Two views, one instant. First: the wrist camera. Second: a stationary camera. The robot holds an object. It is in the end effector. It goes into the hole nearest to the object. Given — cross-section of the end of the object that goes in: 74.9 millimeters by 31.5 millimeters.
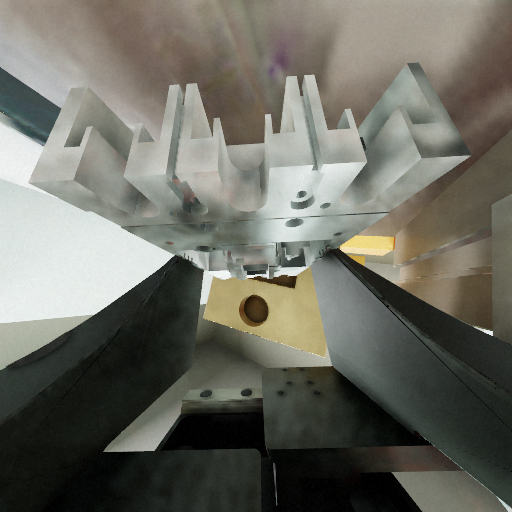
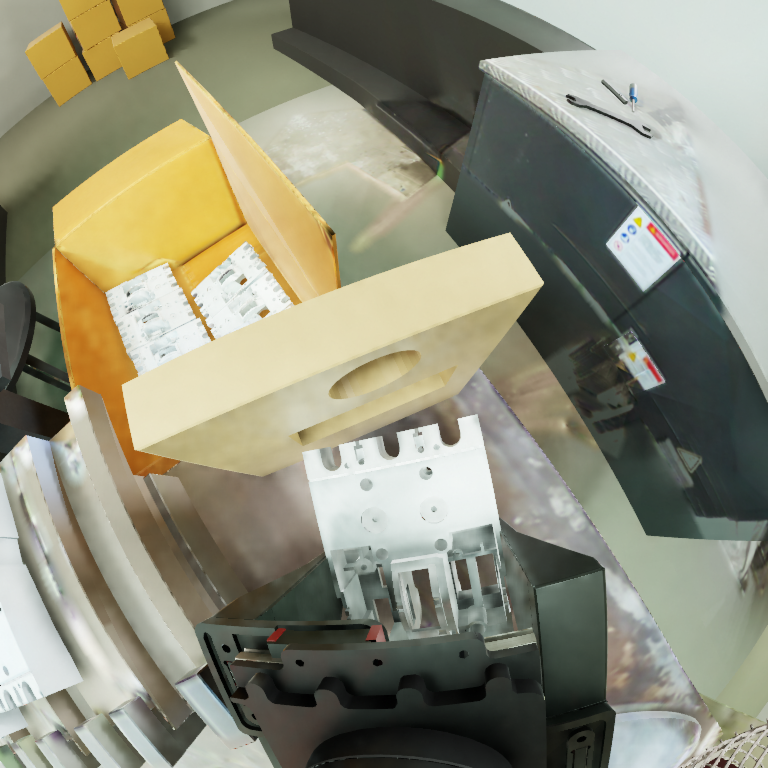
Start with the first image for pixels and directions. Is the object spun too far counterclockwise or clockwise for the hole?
Counterclockwise
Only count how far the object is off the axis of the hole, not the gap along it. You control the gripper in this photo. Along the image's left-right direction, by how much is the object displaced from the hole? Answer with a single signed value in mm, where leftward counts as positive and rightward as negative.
+2.1 mm
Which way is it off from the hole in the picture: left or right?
Left
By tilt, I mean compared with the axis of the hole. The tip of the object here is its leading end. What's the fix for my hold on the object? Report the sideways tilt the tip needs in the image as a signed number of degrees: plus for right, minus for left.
13°
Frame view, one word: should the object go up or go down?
down
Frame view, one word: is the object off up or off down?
up
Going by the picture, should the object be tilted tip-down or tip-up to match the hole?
tip-up
